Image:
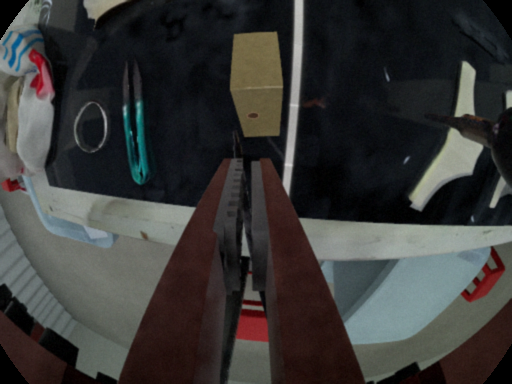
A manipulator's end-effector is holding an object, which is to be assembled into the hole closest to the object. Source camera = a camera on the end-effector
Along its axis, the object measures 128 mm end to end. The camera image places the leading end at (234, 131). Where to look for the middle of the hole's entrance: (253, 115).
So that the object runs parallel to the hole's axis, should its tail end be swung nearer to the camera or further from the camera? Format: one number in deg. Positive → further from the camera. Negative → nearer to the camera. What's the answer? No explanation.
19
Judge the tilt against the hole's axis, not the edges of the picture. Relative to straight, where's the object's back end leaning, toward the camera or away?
It's leaning toward the camera.
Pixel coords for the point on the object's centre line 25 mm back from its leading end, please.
(242, 173)
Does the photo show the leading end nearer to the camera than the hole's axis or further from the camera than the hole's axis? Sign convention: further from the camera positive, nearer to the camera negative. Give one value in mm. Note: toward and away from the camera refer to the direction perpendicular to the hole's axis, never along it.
6.5
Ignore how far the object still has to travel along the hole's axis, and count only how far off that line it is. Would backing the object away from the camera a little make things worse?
Yes
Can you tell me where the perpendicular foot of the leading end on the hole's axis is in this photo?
(253, 125)
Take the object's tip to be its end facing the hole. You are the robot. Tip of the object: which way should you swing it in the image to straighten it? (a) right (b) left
a
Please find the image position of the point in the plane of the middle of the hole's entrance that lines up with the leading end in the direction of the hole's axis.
(235, 121)
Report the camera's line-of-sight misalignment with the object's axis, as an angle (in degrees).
45
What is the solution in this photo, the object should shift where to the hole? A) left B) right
B
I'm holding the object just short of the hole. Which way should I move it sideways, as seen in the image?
Right.
